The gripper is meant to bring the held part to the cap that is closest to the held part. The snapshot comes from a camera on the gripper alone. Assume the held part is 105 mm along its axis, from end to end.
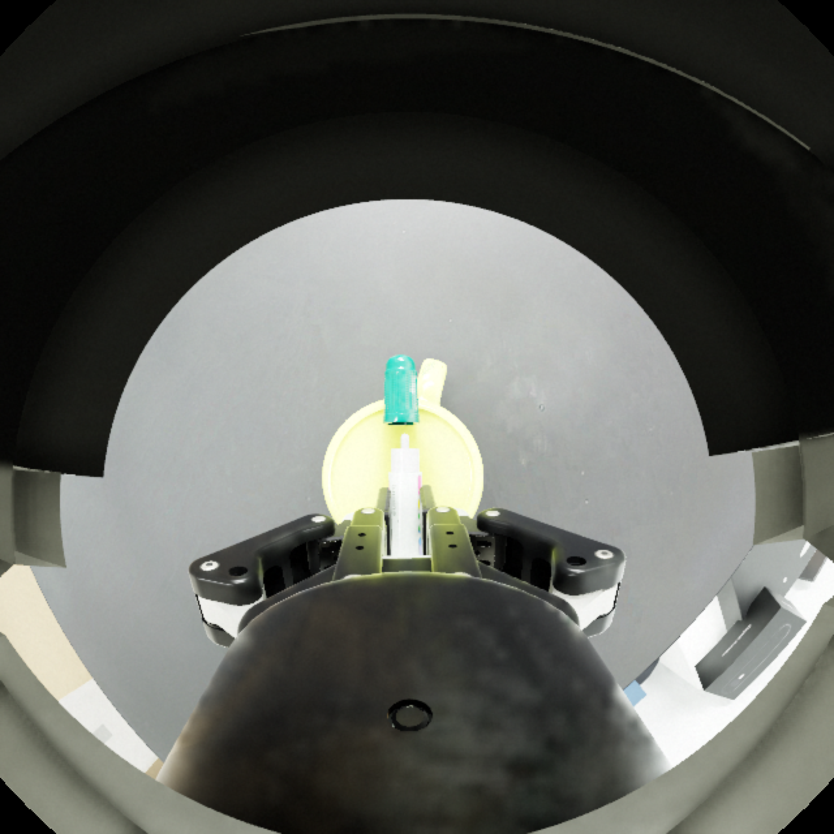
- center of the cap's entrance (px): (401, 423)
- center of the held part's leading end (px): (404, 433)
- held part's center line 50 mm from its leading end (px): (406, 535)
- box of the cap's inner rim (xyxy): [386, 422, 416, 425]
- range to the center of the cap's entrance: 18.7 cm
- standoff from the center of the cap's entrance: 5 mm
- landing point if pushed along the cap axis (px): (404, 423)
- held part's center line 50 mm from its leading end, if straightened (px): (407, 535)
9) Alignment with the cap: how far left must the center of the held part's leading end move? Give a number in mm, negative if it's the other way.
2
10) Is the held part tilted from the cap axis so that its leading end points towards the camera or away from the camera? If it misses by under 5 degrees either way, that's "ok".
ok
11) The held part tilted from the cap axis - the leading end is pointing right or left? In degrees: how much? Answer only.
0 degrees
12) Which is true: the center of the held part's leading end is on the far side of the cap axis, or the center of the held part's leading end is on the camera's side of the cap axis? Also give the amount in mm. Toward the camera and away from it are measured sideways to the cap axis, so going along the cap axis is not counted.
Hard to tell from this view: somewhere between 17 mm to the camera's side and 10 mm to the far side. I'd look again from closer, or from another side.
